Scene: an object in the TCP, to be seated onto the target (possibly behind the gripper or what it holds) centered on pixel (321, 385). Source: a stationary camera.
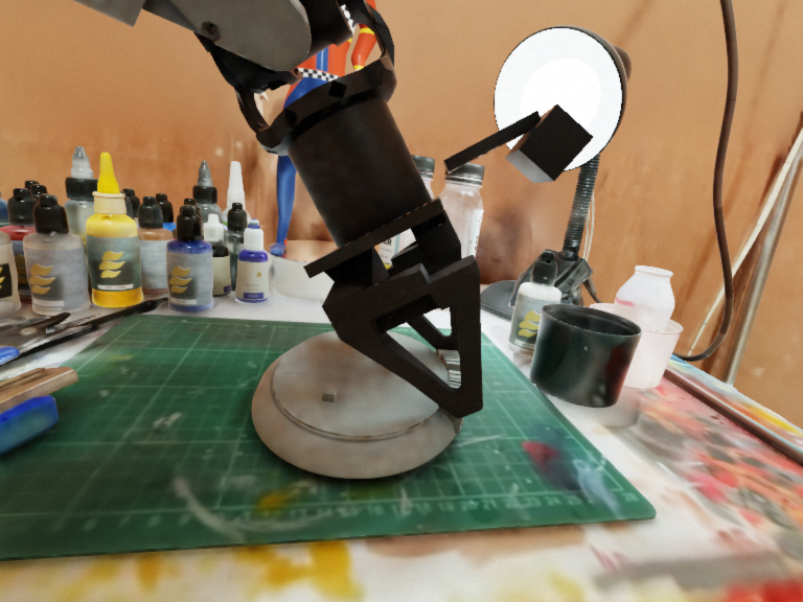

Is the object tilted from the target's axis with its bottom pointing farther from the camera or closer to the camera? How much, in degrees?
Closer, 1°

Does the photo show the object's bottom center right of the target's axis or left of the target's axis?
Right

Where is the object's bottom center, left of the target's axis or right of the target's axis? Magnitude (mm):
Right, 26.0 mm

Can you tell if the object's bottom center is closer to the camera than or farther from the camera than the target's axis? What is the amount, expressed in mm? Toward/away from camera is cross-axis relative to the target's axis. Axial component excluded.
Closer, 8.6 mm

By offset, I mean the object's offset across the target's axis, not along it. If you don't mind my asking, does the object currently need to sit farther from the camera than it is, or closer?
farther

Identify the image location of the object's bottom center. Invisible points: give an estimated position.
x=363, y=388

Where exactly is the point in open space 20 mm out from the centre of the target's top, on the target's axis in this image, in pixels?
x=323, y=355

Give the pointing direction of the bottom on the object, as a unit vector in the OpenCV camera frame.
[-0.12, 0.95, 0.27]

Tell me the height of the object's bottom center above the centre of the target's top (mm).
4.1 mm

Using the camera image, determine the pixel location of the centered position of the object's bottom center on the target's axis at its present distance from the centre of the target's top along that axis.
x=321, y=379

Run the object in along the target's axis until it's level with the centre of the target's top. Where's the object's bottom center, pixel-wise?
x=363, y=394
